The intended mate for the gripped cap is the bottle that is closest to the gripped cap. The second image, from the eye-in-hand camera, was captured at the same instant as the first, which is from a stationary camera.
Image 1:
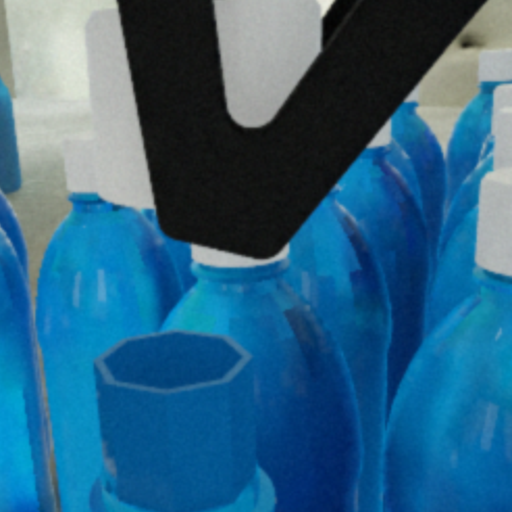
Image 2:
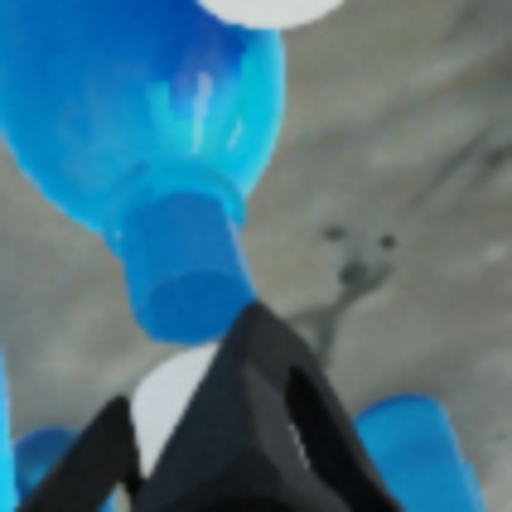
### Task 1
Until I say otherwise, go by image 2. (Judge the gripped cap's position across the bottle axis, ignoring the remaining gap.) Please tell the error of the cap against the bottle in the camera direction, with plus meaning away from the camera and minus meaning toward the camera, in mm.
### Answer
-8 mm
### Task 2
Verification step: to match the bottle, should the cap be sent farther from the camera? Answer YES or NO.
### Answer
YES
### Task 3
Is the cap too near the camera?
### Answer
Yes
